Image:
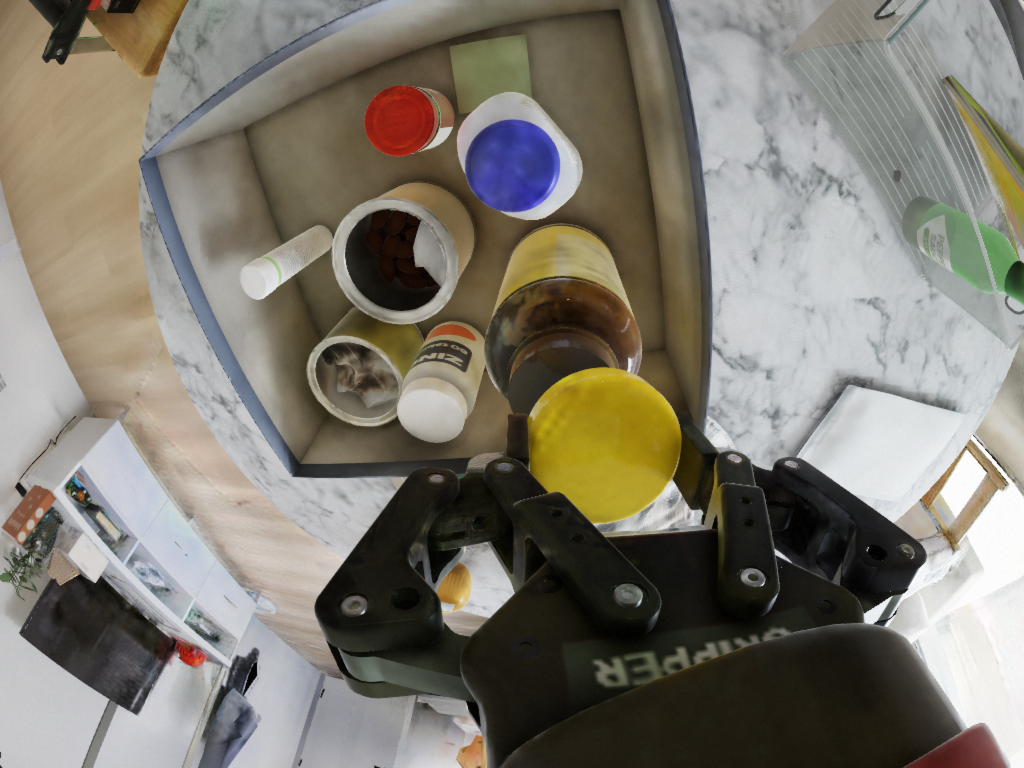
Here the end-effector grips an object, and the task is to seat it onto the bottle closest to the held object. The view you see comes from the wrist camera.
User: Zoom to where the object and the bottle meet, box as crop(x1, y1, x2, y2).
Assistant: crop(420, 250, 750, 580)
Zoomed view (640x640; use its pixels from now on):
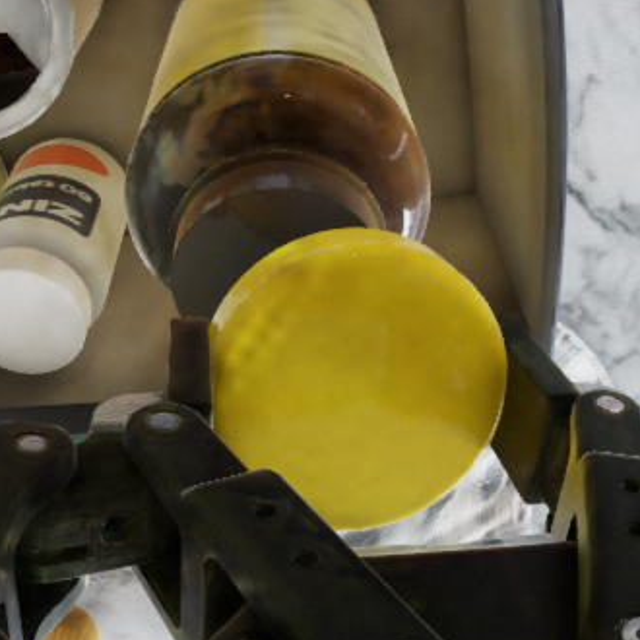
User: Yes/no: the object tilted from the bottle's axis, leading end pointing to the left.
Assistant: Yes
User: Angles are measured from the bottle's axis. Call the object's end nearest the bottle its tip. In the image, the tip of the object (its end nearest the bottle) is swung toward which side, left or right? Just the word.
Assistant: left
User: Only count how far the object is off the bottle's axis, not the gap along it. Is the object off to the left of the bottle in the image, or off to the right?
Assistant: It's off to the right.
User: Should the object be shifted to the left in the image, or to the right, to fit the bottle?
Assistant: It should be shifted to the left.
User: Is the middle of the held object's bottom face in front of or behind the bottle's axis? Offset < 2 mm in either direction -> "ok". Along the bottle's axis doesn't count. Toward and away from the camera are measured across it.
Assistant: In front
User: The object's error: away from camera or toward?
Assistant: Toward the camera.
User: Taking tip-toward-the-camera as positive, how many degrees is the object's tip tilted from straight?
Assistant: -20 degrees
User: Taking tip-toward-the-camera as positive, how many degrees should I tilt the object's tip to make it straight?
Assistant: 20 degrees
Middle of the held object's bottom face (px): (346, 370)
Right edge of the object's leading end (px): (486, 356)
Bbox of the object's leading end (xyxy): [200, 227, 485, 497]
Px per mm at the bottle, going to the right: 4.4
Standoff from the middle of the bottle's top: 34.7 mm
